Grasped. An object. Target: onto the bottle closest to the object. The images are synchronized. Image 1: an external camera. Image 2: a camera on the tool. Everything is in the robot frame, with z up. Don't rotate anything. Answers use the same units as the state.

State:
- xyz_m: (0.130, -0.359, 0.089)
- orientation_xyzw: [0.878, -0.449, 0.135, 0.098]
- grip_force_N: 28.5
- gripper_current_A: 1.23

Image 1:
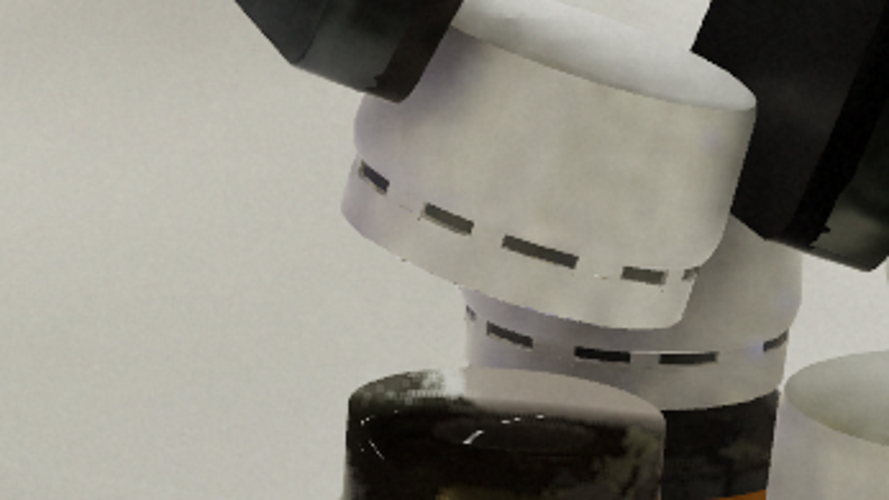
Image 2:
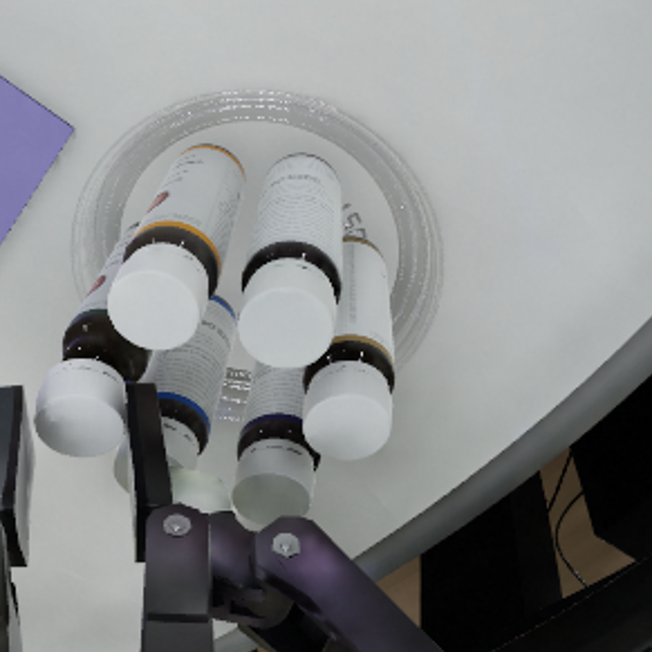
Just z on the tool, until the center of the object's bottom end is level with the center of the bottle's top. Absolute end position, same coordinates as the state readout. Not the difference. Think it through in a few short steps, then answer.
Now at (0.130, -0.359, 0.089)
Move by (0.000, 0.000, -0.008)
x: 0.130 + 0.000 = 0.130
y: -0.359 + 0.000 = -0.359
z: 0.089 - 0.008 = 0.081
Answer: (0.130, -0.359, 0.081)
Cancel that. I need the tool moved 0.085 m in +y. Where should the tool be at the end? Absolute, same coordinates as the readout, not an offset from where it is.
(0.130, -0.274, 0.089)
